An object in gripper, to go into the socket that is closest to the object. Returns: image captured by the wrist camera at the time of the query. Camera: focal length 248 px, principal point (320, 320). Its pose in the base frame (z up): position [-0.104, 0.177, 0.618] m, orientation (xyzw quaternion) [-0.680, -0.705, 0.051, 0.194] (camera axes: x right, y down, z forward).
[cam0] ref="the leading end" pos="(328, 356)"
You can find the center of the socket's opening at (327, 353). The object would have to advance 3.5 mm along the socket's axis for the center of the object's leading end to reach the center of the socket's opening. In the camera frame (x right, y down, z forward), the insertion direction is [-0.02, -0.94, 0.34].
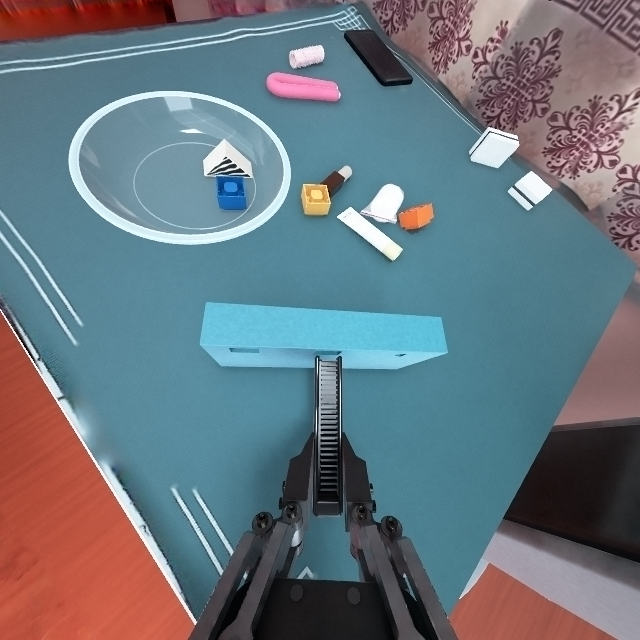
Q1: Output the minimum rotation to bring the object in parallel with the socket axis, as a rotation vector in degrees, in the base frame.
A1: [0, -6, 1]

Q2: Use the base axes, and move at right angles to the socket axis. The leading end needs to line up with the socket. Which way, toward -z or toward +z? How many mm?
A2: Hard to tell from this view: somewhere between 5.0 mm -z and 6.0 mm +z. I'd look again from closer, or from another side.

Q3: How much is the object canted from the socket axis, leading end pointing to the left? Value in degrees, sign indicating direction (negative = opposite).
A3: -1.9

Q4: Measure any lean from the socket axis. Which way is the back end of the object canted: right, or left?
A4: It's canted left.

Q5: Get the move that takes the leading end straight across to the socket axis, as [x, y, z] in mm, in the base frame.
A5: [0.0, 0.3, -3.6]
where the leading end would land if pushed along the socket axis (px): (327, 352)
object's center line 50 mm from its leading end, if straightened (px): (329, 425)

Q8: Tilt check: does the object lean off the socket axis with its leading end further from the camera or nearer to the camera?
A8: nearer

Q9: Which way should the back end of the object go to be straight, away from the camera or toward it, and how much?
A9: Toward the camera, 5.6 degrees.

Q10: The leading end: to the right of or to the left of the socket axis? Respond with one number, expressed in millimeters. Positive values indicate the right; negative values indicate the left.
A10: 0.6

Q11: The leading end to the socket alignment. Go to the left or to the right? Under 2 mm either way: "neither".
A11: neither
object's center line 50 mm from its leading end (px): (327, 424)

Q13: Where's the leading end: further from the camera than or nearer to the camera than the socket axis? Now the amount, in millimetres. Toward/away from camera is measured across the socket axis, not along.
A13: Can't tell exactly from this view: probably between 11.0 mm nearer and 5.0 mm further. A closer look or another angle would help.
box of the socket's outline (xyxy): [312, 350, 342, 355]
